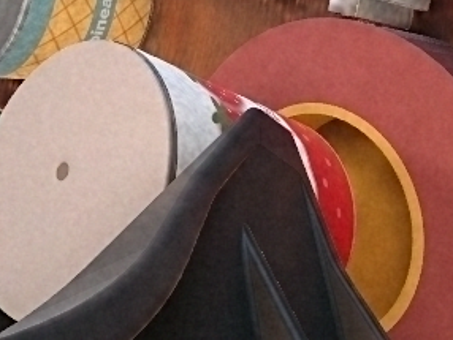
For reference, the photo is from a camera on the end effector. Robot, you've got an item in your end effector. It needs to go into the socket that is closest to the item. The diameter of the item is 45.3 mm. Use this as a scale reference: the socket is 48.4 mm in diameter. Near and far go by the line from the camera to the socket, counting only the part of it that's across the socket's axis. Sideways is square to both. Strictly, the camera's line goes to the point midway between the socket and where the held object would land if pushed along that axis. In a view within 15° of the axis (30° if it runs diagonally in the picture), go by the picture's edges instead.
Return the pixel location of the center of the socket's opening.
[314, 220]
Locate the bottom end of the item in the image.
[265, 219]
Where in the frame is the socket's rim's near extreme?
[408, 203]
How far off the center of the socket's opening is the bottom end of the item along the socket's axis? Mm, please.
11 mm
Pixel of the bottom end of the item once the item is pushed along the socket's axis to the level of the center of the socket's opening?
[293, 214]
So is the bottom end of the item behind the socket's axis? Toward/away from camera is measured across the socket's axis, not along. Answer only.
Yes
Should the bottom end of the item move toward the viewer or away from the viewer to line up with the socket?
Toward
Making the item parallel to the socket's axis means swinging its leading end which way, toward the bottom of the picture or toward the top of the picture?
Up
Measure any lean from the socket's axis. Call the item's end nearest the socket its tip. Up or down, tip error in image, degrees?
Down 12°
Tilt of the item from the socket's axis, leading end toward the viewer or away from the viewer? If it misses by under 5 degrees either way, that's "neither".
Away
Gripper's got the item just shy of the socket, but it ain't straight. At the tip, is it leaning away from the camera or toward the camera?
Away
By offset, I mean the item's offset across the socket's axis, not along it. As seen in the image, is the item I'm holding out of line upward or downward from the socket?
upward
